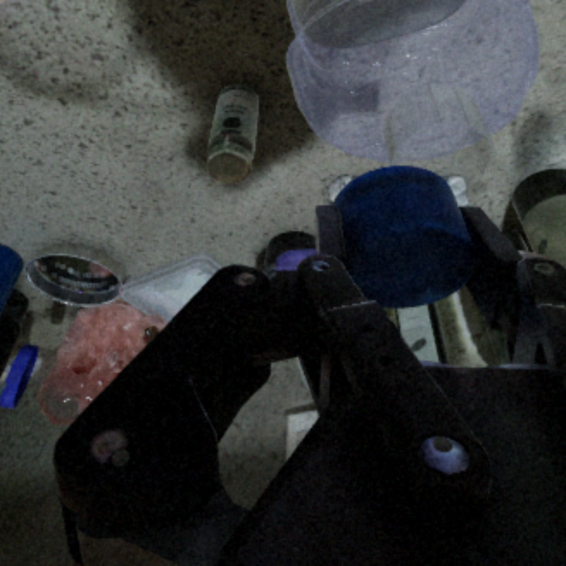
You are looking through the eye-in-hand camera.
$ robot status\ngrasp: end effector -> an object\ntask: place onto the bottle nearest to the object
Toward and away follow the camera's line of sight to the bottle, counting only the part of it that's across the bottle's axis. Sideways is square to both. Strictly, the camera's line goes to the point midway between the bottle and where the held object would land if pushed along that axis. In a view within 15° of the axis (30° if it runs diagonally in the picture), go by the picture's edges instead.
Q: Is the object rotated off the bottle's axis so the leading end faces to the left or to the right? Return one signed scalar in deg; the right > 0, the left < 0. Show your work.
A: Leading end at (391, 207)
20 mm back along its center line: (402, 255)
If it were straight, that would be at (401, 255)
The difference has a component of 1.7 px to the right
At about 3.24 px/mm, that's 1.7 / 3.24 = 0.5 mm
Its tail end leans asin(0.5 / 20) = 1° that way, so its leading end points to the left
=> -1
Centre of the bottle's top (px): (442, 161)
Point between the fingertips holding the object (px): (394, 229)
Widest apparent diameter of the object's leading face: 123 px
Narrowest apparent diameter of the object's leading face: 79 px
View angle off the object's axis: 50°
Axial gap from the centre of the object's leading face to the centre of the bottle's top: 14.9 mm
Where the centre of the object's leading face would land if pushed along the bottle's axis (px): (385, 176)
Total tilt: 2°
